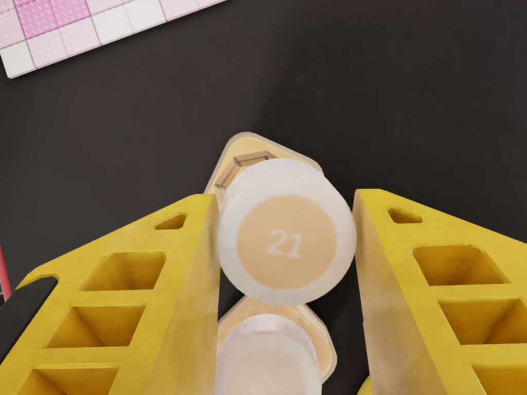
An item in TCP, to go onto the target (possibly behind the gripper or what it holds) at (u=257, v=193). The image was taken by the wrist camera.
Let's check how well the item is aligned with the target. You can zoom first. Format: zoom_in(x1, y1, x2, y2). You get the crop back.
zoom_in(160, 130, 400, 370)
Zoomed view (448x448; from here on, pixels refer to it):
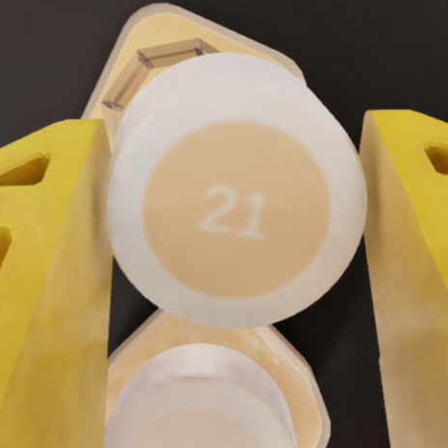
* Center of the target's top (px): (181,119)
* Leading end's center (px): (224,162)
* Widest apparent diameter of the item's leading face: 222 px
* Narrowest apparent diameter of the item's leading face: 212 px
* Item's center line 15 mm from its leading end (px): (233,200)
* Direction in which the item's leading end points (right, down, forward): [-0.03, -0.23, 0.97]
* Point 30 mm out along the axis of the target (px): (164,107)

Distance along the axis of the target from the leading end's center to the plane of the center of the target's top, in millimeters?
Hard to tell from nearly end-on: probably 4 to 17 mm. A look from the side would help.
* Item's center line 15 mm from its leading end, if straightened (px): (223,164)
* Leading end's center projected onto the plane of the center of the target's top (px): (225,161)
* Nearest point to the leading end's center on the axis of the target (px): (177,116)

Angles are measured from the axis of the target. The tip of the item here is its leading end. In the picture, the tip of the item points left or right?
left

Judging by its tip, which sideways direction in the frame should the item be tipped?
Right

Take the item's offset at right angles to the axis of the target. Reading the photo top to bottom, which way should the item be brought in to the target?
Toward the top

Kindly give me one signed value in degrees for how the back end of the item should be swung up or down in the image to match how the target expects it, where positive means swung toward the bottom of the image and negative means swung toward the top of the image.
-15°

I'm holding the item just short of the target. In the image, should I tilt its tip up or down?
Down

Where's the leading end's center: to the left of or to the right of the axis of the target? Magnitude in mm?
Right, 6.1 mm

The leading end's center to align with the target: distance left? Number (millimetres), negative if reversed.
6.1
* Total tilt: 16 deg
